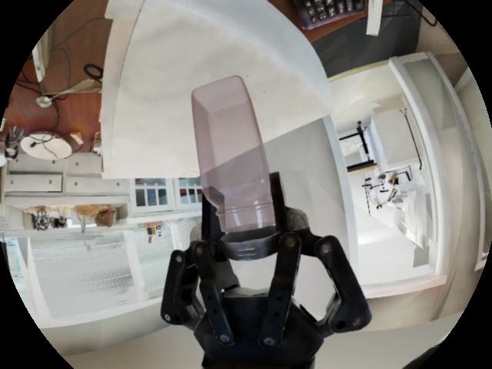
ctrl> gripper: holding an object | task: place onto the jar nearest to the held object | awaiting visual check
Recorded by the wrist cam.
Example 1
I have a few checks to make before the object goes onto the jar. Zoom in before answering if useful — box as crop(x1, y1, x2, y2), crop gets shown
crop(190, 180, 310, 300)
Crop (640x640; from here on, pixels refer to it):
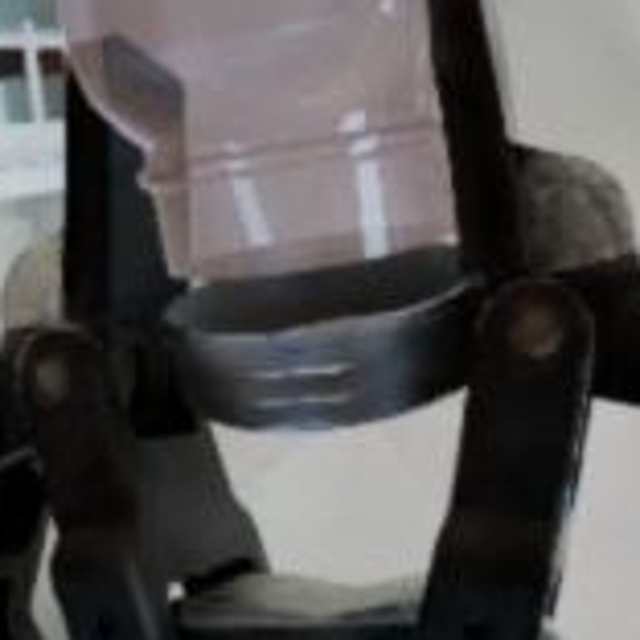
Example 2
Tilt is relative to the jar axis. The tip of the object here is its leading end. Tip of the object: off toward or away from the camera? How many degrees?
Toward, 5°
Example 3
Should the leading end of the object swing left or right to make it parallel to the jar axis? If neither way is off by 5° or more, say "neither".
neither
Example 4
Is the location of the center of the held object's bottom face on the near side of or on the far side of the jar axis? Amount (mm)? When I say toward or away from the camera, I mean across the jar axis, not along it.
Can't tell exactly from this view: probably between 1 mm to the near side and 19 mm to the far side. A closer look or another angle would help.
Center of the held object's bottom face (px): [323, 283]
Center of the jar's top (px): [315, 250]
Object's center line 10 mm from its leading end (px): [335, 356]
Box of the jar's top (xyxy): [168, 223, 460, 280]
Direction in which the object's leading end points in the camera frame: [-0.17, -0.98, 0.05]
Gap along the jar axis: 5 mm
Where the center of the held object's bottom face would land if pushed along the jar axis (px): [317, 248]
